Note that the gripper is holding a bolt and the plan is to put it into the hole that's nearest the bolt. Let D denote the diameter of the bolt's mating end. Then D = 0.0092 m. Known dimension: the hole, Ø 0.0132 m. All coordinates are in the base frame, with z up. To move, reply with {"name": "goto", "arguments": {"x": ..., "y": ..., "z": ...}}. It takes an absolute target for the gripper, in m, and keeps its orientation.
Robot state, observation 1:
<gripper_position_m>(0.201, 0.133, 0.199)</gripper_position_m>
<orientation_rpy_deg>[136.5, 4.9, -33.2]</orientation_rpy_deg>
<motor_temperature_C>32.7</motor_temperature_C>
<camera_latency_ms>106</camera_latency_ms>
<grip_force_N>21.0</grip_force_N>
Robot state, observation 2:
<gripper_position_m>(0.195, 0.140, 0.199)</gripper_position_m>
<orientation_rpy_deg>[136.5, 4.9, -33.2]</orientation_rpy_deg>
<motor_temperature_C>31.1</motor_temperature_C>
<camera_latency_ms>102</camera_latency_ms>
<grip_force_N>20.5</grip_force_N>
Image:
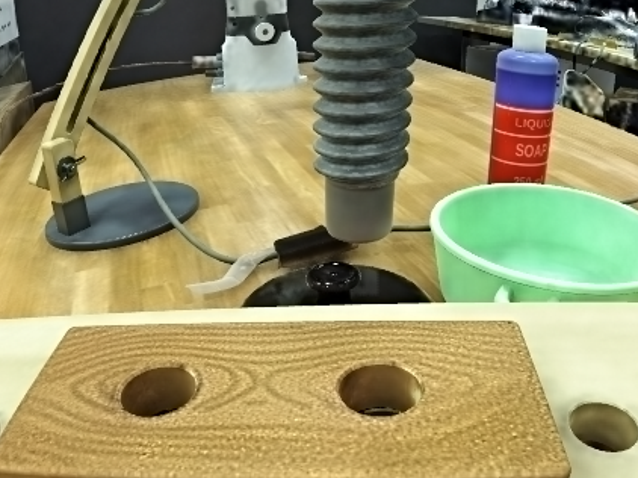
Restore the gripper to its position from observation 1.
{"name": "goto", "arguments": {"x": 0.201, "y": 0.133, "z": 0.199}}

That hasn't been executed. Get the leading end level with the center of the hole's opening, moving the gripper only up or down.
{"name": "goto", "arguments": {"x": 0.195, "y": 0.140, "z": 0.170}}
